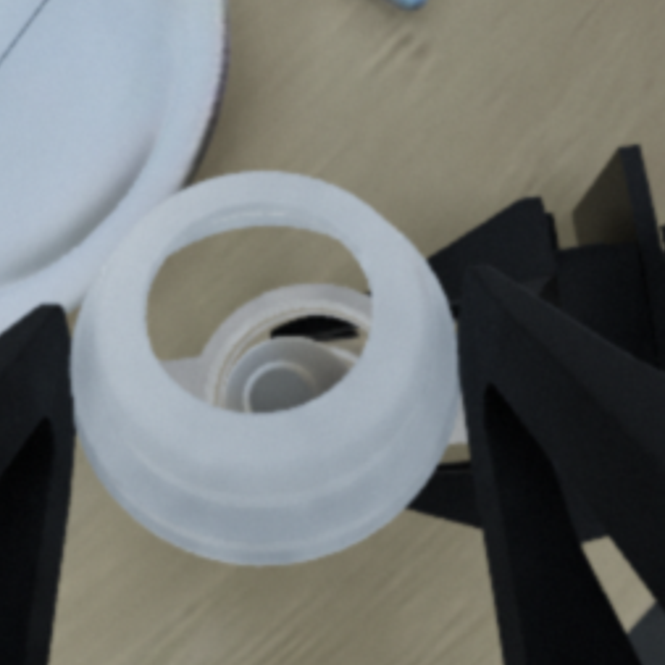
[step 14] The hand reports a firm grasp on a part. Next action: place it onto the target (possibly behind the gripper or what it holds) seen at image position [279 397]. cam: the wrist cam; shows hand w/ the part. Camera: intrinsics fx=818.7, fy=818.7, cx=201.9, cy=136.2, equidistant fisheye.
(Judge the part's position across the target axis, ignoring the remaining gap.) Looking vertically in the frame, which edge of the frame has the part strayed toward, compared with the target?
The top edge

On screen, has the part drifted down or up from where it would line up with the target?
Up

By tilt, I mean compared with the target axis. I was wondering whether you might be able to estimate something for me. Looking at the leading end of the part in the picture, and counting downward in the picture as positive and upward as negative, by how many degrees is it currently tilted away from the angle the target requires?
+16°

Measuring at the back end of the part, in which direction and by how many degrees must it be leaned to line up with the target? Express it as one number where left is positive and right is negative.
+4°
